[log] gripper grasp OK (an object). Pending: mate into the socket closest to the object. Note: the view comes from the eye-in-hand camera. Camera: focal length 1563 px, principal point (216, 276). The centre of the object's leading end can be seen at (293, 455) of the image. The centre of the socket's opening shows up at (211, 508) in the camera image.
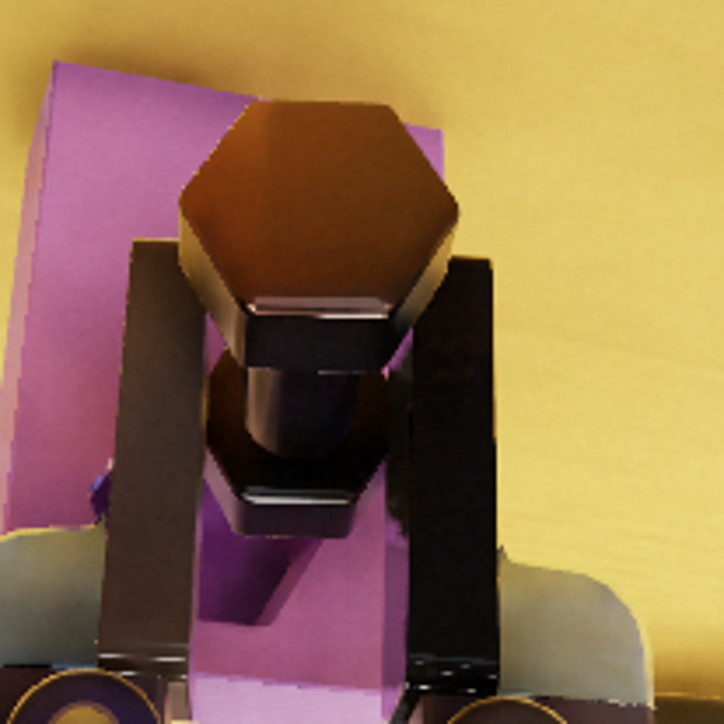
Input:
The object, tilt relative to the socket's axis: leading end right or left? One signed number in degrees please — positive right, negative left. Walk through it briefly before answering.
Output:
Leading end at (293, 455)
30 mm back along its center line: (307, 318)
If it were straight, that would be at (393, 338)
The difference has a component of 82.8 px left
At about 11.14 px/mm, that's 82.8 / 11.14 = 7.4 mm
Its tail end leans asin(7.4 / 30) = 14° that way, so its leading end points right
Final answer: 14
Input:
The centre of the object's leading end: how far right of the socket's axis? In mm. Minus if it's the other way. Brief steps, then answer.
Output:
Leading end at (293, 455), socket at (211, 508)
Gap along the axis ≈ 13.8 mm
Pushed straight in, it lands at (256, 496)
Its miss has a component of 45.0 px right
Scale that way ≈ 8.85 px/mm
Offset = 45.0 / 8.85 = 5.1 mm
Final answer: 5.1
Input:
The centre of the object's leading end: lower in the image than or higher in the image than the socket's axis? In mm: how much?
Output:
1.8 mm higher
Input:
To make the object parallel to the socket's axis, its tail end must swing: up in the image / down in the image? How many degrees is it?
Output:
3° down
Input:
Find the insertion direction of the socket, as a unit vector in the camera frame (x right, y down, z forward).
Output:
[-0.25, 0.43, 0.87]
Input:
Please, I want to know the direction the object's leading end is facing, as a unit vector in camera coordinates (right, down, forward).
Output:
[0.00, 0.49, 0.87]
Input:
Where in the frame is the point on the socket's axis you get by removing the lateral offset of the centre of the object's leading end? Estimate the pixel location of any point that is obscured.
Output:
(245, 467)
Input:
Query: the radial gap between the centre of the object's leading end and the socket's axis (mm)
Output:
5.4
